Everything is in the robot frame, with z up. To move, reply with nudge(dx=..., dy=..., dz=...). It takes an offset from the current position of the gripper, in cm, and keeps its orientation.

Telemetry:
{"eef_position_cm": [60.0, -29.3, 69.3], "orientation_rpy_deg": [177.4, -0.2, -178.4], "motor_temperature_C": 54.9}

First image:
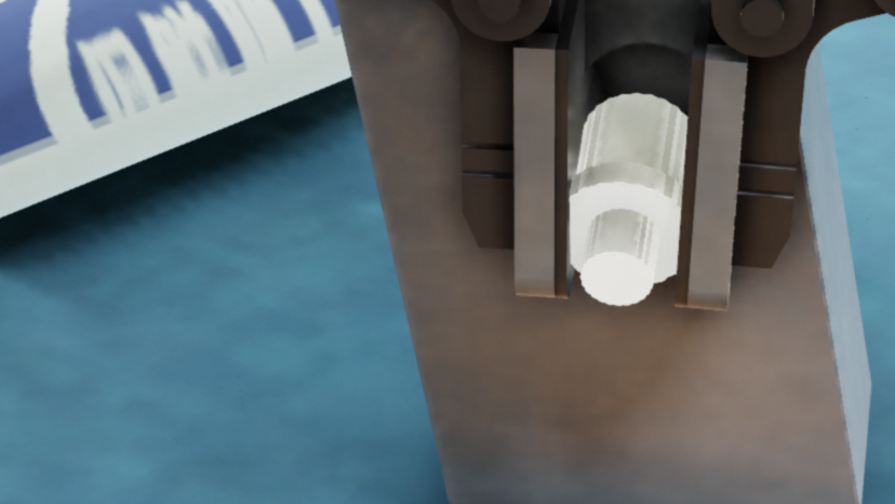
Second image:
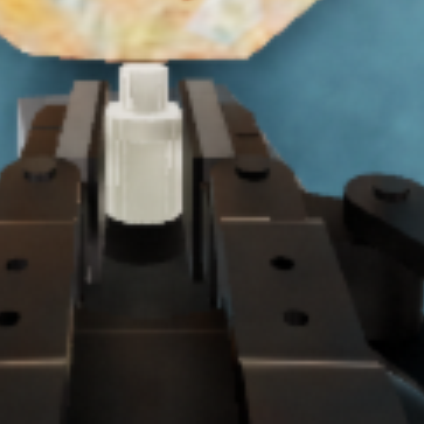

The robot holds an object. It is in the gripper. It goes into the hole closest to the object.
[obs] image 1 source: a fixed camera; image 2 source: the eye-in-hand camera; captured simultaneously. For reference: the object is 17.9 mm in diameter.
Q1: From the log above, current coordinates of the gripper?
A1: [60.0, -29.3, 69.3]
